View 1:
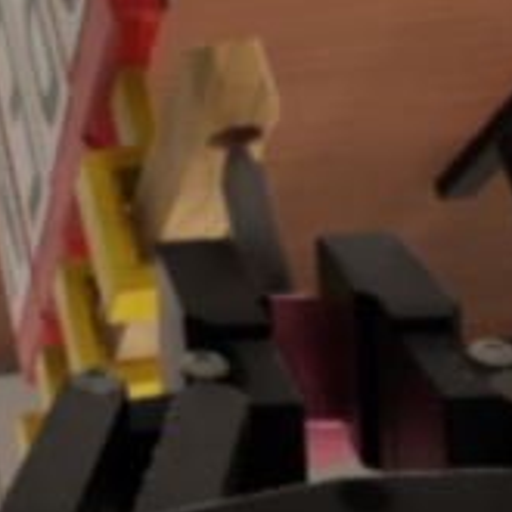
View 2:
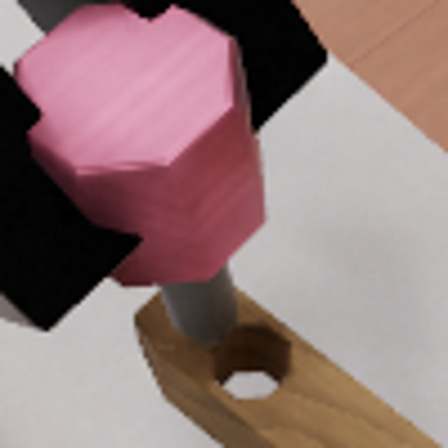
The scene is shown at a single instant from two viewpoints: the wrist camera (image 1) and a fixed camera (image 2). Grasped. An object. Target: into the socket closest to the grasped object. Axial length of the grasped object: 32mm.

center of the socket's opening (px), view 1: (233, 137)
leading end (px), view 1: (236, 147)
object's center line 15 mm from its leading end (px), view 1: (266, 280)
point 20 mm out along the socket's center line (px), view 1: (288, 319)
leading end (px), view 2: (214, 334)
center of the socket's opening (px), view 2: (250, 361)
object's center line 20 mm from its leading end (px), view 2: (164, 196)
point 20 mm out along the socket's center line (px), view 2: (254, 230)
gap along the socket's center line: 2.2 mm
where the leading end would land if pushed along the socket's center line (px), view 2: (215, 346)
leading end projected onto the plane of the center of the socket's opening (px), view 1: (230, 128)

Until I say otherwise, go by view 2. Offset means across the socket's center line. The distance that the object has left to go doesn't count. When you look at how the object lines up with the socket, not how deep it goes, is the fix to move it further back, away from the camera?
No

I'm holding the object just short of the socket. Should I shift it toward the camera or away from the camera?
I should shift it toward the camera.

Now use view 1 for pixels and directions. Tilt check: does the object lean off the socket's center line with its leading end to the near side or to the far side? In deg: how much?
far side, 8°

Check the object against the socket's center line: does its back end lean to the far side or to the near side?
near side
